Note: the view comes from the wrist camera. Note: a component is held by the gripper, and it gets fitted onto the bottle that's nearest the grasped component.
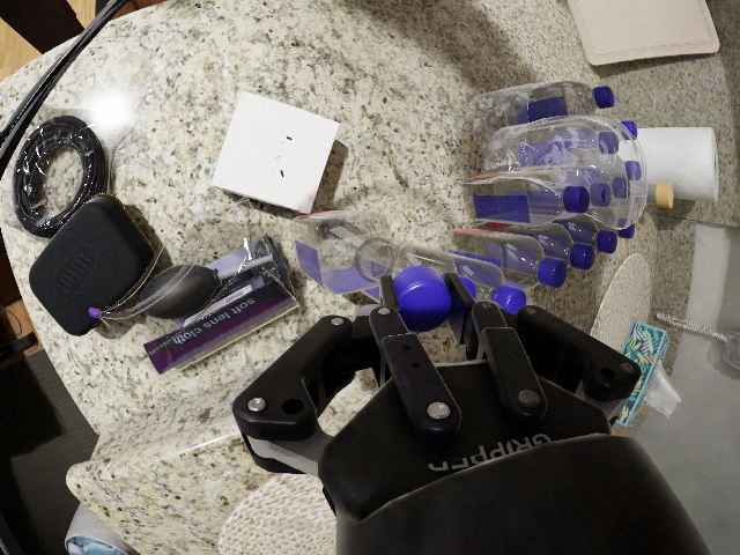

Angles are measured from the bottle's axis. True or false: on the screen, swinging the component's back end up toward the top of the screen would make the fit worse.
False
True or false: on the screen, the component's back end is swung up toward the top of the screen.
False
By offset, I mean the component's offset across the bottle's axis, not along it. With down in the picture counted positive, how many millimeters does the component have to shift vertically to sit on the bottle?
-8.6 mm
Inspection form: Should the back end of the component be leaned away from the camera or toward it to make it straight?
The back end should be leaned 15° away from the camera.
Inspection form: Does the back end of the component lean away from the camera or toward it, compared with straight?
The back end leans 15° toward the camera.
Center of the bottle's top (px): (389, 264)
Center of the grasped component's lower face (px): (416, 291)
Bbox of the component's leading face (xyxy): [388, 265, 444, 316]
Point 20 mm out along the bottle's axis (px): (404, 270)
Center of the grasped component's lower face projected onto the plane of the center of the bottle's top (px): (387, 278)
